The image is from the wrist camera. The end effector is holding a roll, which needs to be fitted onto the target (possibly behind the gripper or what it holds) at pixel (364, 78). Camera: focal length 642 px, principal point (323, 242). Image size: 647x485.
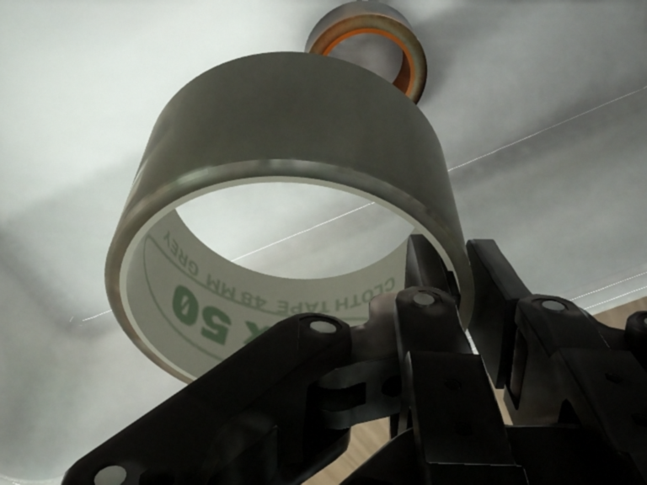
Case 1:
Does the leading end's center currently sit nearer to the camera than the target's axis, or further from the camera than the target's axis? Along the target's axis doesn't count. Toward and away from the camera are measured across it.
Further
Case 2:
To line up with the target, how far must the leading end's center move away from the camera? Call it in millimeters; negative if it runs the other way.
-5.3
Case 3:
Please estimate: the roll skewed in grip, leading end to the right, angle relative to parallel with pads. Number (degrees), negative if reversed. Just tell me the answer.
-1
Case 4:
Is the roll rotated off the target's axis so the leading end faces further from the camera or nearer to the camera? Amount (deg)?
Nearer, 9°
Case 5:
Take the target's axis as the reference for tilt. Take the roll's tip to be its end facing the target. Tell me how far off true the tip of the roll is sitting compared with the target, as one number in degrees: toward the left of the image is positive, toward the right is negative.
-2°
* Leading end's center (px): (298, 188)
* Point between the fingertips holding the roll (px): (447, 271)
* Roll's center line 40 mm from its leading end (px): (293, 286)
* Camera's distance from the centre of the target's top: 25.6 cm
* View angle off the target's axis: 19°
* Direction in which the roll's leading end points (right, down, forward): [0.00, -0.67, 0.74]
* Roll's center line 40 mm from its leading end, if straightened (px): (295, 266)
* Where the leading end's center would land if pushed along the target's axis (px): (301, 97)
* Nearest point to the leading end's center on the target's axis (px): (383, 163)
